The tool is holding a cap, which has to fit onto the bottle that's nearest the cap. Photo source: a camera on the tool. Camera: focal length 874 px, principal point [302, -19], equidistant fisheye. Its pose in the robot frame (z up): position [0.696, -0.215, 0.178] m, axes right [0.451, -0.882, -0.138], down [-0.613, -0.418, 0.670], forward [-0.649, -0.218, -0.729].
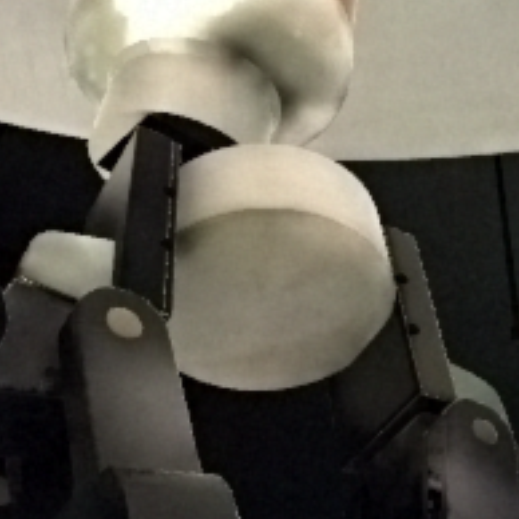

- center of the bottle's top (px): [173, 167]
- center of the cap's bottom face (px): [259, 242]
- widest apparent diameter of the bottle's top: 178 px
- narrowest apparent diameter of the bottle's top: 96 px
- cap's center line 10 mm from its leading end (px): [262, 285]
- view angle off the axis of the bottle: 57°
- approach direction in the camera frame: [0.14, -0.67, 0.73]
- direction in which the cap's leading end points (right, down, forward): [-0.09, -0.40, 0.91]
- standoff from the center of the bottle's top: 12.6 mm
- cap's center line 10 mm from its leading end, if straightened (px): [248, 297]
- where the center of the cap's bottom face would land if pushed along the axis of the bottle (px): [271, 179]
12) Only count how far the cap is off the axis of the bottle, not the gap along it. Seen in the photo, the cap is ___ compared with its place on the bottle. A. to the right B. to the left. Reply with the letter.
A
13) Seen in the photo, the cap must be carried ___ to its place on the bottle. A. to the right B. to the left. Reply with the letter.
B
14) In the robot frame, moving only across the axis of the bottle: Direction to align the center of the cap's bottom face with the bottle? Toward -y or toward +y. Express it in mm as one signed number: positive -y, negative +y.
-15.2
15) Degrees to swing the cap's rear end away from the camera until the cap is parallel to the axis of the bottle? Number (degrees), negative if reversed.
21
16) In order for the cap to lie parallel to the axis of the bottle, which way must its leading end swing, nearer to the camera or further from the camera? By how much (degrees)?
21° nearer
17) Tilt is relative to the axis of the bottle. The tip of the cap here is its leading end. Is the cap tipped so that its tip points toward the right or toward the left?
Its tip points toward the left.
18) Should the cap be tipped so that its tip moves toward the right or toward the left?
Its tip should move toward the right.
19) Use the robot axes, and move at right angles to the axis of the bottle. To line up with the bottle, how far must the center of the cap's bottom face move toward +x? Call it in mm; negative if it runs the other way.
-8.1
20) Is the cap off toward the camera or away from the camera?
toward the camera
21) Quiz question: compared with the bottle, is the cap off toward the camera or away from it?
Toward it
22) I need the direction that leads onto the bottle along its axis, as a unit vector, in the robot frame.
[0.00, 0.00, -1.00]
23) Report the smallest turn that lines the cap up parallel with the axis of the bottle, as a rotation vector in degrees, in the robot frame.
[-3, -22, 0]
